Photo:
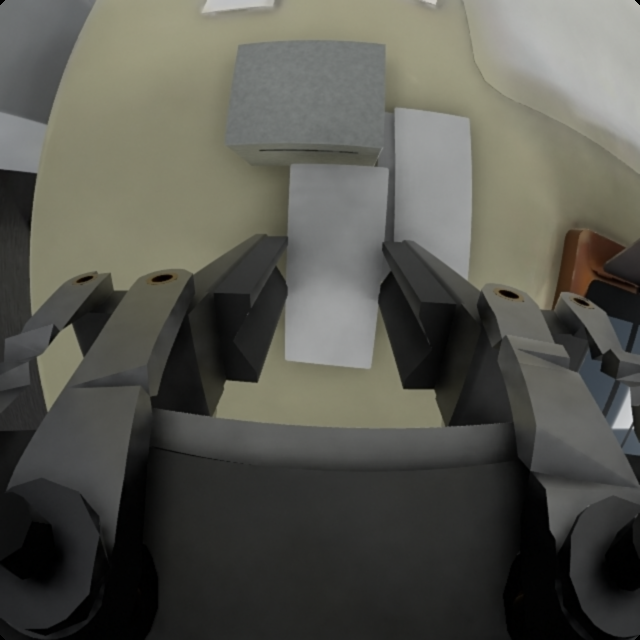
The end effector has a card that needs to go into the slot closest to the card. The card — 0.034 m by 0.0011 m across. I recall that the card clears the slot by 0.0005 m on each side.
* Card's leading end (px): x=339, y=164
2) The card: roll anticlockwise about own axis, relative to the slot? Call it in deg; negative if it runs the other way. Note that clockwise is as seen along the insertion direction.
4
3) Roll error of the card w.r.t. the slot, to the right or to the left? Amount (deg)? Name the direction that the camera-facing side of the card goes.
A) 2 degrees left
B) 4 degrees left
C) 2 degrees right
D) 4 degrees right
B
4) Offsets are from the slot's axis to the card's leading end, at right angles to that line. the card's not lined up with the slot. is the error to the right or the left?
to the right
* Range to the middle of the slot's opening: 11.3 cm
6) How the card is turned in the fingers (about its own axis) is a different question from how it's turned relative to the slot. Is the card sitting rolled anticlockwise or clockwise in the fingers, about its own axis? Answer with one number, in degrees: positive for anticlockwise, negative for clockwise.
6
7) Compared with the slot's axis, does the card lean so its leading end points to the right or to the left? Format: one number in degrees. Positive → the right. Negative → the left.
-1
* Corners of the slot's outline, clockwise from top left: x=258, y=149, x=358, y=152, x=358, y=153, x=259, y=151
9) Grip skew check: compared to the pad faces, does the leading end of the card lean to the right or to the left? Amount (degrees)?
Right, 1 degree
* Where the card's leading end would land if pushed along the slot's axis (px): x=340, y=151
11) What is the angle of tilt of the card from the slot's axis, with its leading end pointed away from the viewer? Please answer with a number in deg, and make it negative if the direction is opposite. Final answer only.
-3
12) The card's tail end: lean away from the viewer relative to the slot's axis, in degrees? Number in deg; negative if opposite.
3
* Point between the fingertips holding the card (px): x=333, y=267
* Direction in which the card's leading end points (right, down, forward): [0.05, -0.95, -0.31]
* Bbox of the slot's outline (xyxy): [258, 149, 358, 153]
